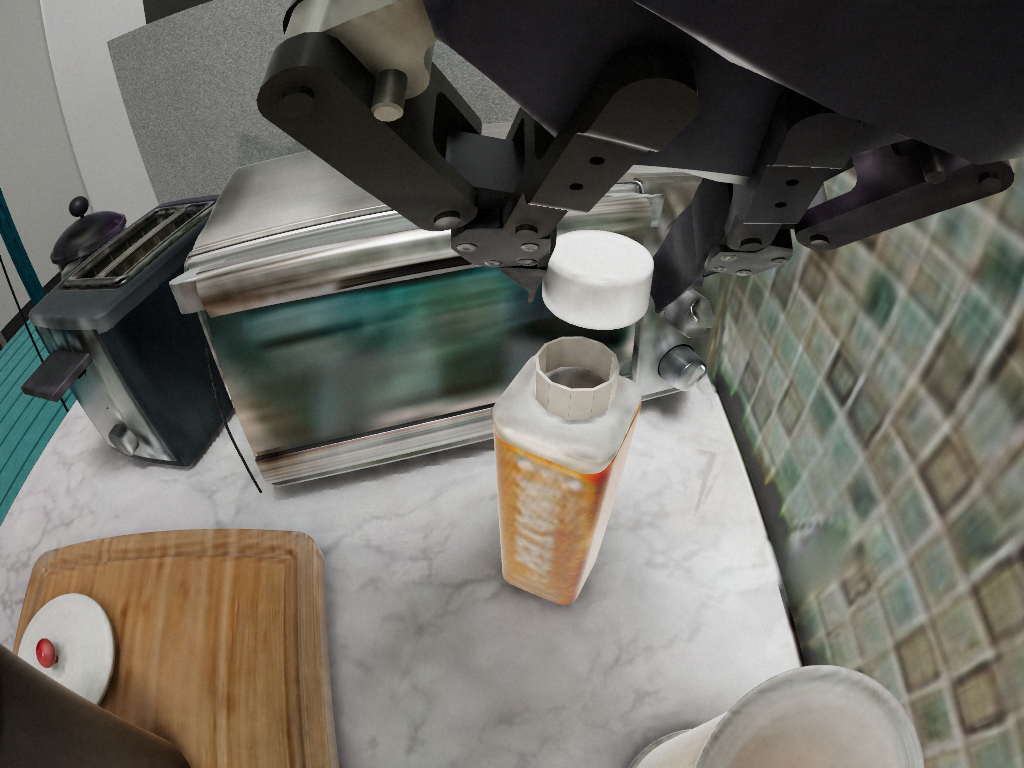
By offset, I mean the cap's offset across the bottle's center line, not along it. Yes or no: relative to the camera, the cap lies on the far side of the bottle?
Yes

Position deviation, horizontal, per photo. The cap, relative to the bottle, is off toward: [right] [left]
Right

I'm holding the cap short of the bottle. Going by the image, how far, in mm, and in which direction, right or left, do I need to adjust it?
4.5 mm, left

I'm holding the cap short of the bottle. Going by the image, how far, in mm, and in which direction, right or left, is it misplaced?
4.5 mm, right
